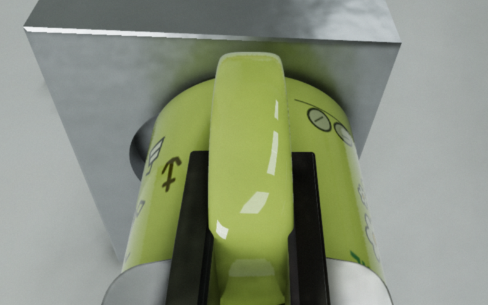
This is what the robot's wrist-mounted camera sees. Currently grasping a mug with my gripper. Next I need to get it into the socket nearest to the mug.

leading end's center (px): (253, 146)
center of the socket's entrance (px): (226, 164)
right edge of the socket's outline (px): (319, 164)
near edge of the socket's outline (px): (225, 98)
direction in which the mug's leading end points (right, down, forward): [-0.05, -0.72, 0.69]
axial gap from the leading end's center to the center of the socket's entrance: 2.7 mm
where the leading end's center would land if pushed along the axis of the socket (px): (253, 141)
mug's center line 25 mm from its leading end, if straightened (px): (254, 197)

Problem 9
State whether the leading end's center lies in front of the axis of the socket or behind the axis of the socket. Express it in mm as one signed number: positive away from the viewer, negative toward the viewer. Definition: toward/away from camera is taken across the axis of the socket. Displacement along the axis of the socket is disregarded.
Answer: -16.4
